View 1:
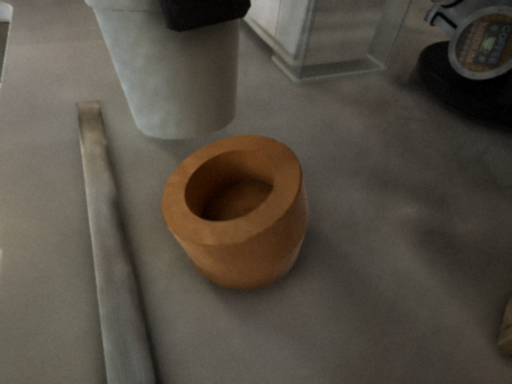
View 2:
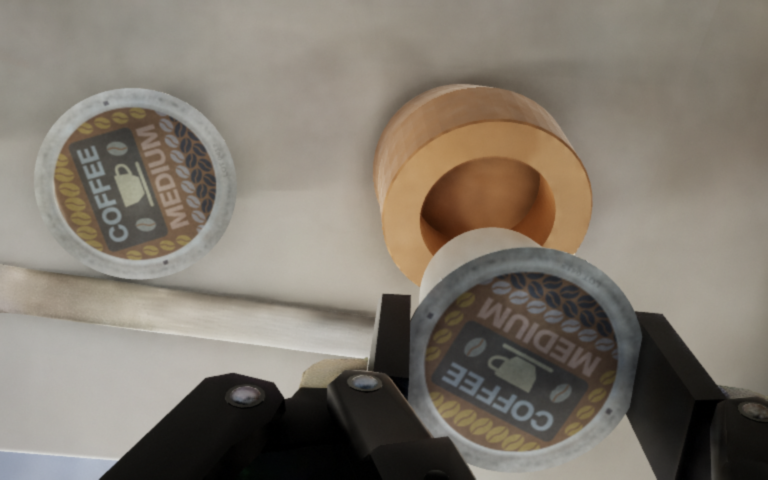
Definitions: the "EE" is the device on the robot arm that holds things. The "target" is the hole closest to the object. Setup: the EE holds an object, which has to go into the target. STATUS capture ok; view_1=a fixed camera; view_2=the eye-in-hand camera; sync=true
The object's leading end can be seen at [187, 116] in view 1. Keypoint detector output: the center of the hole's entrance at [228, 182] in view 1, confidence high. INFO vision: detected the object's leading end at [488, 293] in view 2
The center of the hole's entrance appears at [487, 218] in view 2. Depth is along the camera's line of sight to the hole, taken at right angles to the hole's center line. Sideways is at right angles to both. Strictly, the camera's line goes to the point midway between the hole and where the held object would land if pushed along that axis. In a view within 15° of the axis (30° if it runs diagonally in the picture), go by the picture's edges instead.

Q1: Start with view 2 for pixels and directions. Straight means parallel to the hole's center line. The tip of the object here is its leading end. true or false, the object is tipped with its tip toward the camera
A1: false

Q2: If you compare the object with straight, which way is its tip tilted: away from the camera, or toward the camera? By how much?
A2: Away from the camera, 16.2 degrees
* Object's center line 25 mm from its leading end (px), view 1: [176, 44]
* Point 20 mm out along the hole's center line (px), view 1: [214, 149]
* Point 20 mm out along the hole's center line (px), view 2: [499, 254]
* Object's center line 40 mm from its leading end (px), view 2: [517, 355]
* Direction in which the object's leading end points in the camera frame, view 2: [-0.02, -0.26, 0.97]
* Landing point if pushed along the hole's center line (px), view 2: [468, 226]
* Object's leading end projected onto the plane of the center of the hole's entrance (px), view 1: [217, 179]
